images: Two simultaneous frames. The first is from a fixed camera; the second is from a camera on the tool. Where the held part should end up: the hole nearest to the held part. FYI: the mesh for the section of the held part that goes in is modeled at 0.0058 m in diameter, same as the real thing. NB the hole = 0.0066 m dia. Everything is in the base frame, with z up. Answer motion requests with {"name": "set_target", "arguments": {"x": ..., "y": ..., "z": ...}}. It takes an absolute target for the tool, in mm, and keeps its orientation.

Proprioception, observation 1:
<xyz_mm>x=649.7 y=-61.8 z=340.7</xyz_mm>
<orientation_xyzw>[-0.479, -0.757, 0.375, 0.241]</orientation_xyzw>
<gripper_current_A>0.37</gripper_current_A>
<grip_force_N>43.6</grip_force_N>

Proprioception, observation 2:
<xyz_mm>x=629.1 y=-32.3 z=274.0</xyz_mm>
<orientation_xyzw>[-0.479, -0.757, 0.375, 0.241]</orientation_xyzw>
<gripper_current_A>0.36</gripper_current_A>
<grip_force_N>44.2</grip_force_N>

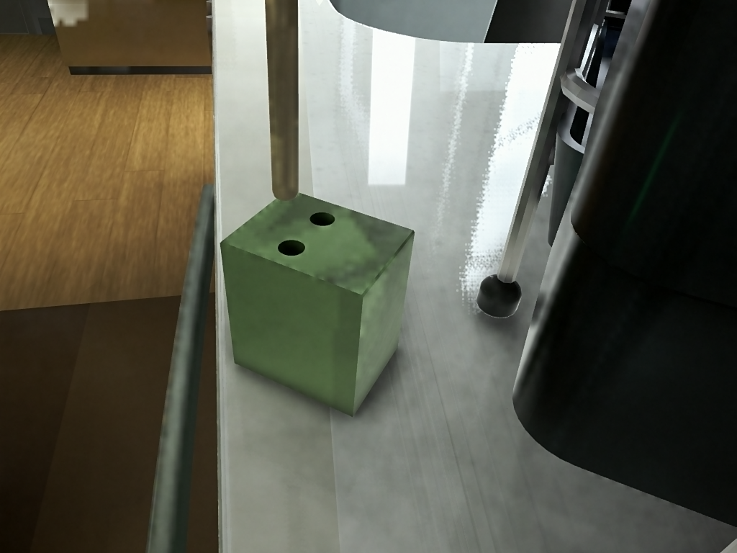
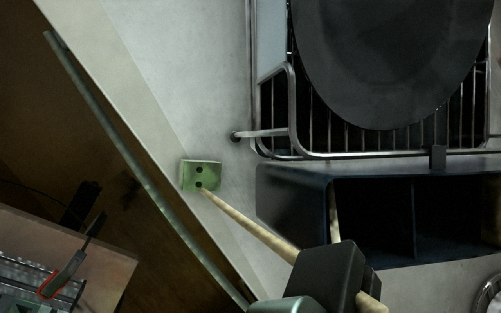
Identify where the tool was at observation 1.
x=649.7 y=-61.8 z=340.7

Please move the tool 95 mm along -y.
{"name": "set_target", "arguments": {"x": 629.1, "y": -127.3, "z": 274.0}}

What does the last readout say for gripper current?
0.36 A
